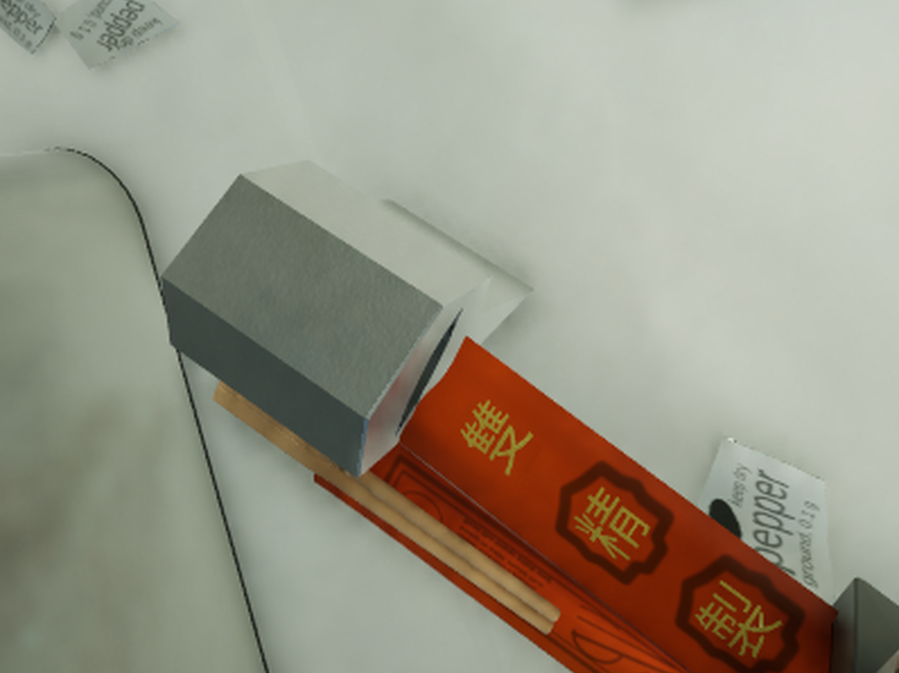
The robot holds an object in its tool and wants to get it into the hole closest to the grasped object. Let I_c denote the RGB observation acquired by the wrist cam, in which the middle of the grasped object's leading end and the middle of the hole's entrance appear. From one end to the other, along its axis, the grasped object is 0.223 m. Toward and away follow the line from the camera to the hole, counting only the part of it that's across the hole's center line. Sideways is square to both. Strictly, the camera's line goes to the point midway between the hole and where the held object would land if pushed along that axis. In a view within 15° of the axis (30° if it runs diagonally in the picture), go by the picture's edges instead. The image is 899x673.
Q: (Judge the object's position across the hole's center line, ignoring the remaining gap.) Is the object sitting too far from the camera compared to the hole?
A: No
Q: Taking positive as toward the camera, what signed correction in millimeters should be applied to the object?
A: -5.2 mm
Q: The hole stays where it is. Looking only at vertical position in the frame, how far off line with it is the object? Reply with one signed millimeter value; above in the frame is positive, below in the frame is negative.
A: -2.2 mm
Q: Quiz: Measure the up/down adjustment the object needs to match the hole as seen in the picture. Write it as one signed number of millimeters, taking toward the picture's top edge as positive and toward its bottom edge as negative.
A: +2.2 mm
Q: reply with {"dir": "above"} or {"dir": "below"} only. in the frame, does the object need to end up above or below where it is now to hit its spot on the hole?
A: {"dir": "above"}
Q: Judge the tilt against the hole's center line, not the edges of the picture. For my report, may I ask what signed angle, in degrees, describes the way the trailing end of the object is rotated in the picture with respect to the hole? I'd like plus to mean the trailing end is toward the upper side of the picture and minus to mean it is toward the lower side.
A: -3°
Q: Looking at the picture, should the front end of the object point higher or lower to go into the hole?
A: lower
